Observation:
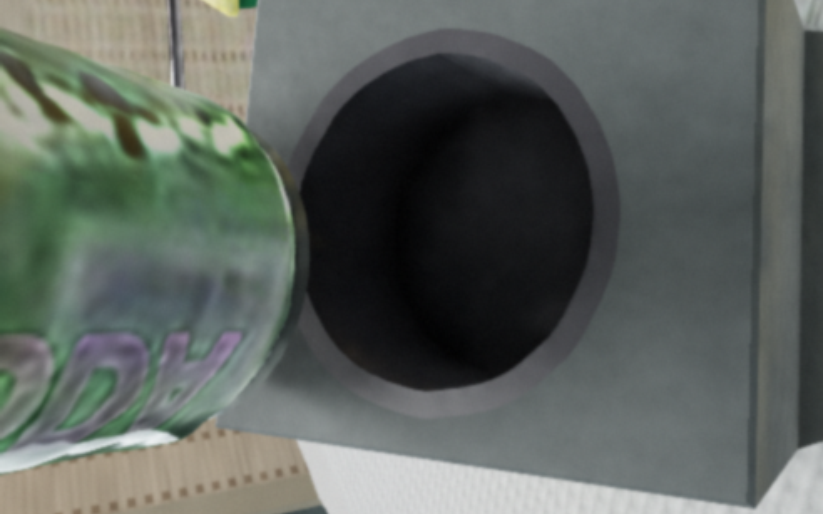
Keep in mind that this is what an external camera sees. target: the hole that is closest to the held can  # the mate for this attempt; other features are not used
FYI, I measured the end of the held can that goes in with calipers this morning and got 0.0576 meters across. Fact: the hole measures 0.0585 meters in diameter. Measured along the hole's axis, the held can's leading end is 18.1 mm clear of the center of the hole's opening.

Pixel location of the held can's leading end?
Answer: (183, 266)
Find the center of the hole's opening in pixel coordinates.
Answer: (432, 218)
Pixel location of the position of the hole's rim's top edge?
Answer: (453, 52)
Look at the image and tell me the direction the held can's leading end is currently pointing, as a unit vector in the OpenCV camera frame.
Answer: [0.37, 0.15, 0.92]
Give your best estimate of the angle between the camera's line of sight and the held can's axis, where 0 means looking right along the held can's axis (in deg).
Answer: 45
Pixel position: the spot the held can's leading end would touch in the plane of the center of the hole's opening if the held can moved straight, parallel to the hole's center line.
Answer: (257, 270)
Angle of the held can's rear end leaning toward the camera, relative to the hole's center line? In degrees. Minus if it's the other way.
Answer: +1
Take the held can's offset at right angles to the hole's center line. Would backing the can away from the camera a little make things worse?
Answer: Yes
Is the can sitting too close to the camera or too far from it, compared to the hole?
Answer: Too far
